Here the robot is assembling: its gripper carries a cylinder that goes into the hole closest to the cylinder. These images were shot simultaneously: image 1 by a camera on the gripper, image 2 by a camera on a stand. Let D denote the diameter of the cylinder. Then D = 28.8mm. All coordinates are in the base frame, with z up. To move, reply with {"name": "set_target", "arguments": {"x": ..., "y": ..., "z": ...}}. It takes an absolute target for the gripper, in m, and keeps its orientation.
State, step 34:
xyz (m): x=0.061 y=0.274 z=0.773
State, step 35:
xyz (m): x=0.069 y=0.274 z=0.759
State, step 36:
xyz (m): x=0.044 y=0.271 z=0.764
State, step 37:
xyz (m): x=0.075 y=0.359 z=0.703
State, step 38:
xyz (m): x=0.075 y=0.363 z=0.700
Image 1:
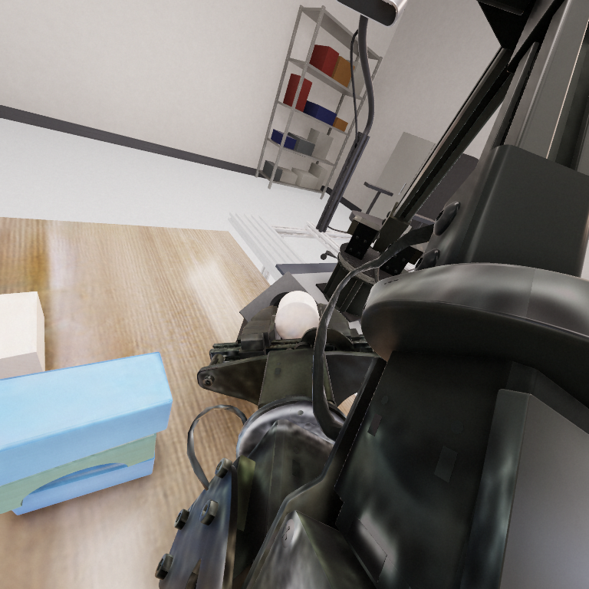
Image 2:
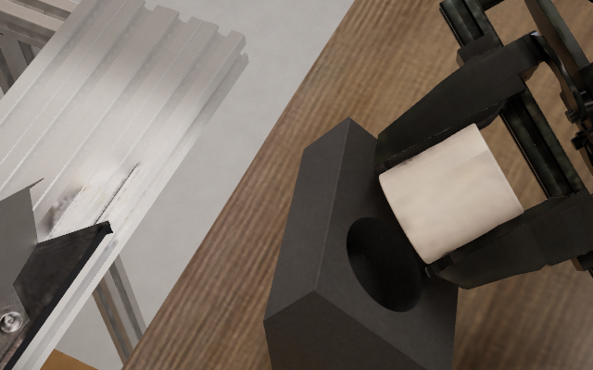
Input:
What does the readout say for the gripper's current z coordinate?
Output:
0.700 m
